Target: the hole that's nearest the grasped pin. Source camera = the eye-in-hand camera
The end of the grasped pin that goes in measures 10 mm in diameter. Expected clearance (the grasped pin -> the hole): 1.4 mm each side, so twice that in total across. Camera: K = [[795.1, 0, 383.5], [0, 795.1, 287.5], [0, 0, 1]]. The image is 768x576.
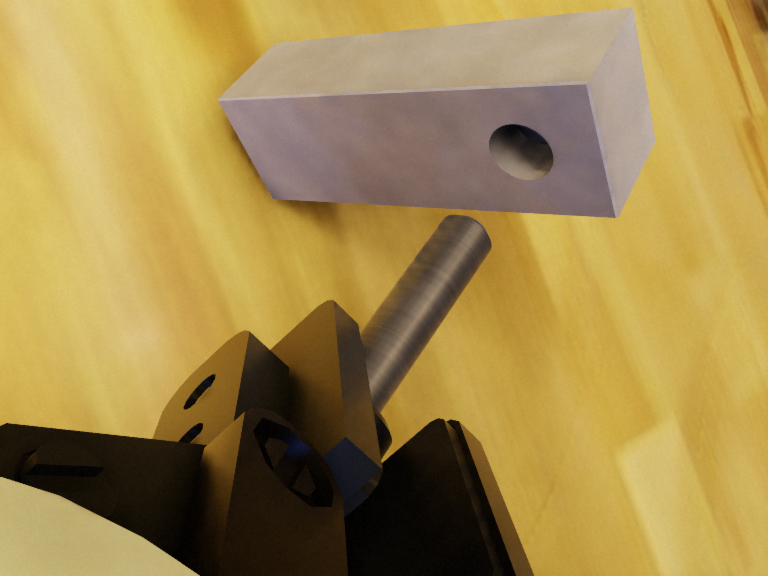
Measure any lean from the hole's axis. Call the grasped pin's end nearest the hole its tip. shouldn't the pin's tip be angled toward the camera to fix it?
no

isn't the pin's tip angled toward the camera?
yes

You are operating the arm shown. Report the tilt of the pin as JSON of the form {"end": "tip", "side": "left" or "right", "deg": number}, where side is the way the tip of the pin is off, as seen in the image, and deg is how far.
{"end": "tip", "side": "right", "deg": 2}

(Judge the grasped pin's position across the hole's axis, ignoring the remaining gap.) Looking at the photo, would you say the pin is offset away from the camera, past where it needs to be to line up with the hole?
Yes

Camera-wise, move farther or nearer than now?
Nearer

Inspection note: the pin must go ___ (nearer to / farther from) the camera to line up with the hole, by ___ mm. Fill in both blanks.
Nearer to, 3.6 mm
